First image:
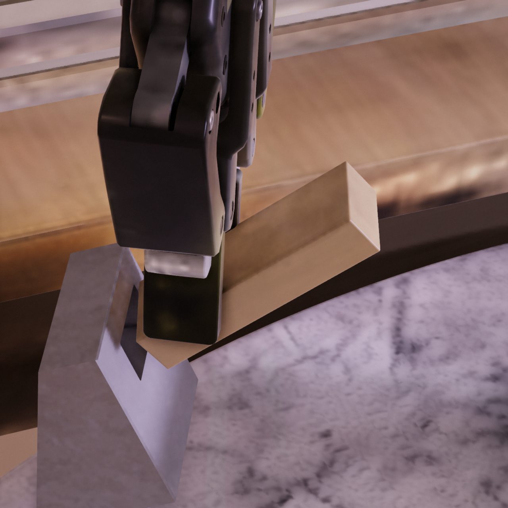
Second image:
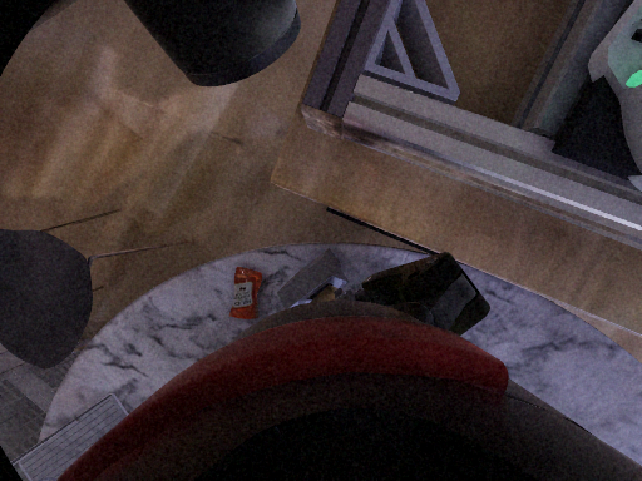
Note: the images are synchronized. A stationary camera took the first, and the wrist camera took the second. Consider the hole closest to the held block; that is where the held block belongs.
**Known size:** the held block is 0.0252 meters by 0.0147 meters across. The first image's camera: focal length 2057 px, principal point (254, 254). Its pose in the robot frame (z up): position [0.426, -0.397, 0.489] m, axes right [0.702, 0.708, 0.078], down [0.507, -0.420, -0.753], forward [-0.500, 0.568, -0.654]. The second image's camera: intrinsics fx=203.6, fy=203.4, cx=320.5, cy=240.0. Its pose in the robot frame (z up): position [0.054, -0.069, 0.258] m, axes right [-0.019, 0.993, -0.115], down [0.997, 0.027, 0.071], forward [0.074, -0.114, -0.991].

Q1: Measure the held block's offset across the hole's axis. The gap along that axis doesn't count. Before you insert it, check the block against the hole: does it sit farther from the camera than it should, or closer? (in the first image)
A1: Farther
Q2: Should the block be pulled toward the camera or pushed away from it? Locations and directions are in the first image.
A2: pulled
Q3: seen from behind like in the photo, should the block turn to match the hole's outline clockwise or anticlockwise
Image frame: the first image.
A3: clockwise
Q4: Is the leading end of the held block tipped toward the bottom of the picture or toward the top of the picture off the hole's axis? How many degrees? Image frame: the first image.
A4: 15.8° down
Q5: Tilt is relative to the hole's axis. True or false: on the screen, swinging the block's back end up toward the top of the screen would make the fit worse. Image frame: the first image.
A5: True
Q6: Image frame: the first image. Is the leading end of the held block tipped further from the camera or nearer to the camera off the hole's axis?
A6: further
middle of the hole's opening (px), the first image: (137, 332)
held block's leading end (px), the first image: (153, 325)
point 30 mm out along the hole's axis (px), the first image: (232, 312)
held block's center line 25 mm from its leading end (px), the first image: (220, 286)
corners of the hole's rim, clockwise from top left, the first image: (133, 283), (153, 321), (140, 381), (119, 343)
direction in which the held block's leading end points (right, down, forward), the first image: [-0.79, 0.46, 0.41]
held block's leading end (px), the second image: (323, 295)
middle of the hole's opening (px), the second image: (319, 292)
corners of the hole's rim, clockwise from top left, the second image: (305, 299), (328, 283), (333, 284), (312, 300)
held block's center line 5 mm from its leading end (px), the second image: (326, 299)
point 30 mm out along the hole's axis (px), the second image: (337, 322)
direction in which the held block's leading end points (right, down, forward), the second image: [-0.43, -0.59, 0.68]
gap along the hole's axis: 4.7 mm
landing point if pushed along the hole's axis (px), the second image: (321, 290)
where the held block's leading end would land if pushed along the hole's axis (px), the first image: (138, 328)
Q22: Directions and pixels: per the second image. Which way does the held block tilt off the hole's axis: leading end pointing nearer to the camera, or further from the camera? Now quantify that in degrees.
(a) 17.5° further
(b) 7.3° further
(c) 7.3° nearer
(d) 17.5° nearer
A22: a
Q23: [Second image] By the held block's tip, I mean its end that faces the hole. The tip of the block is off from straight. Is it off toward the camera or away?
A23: away
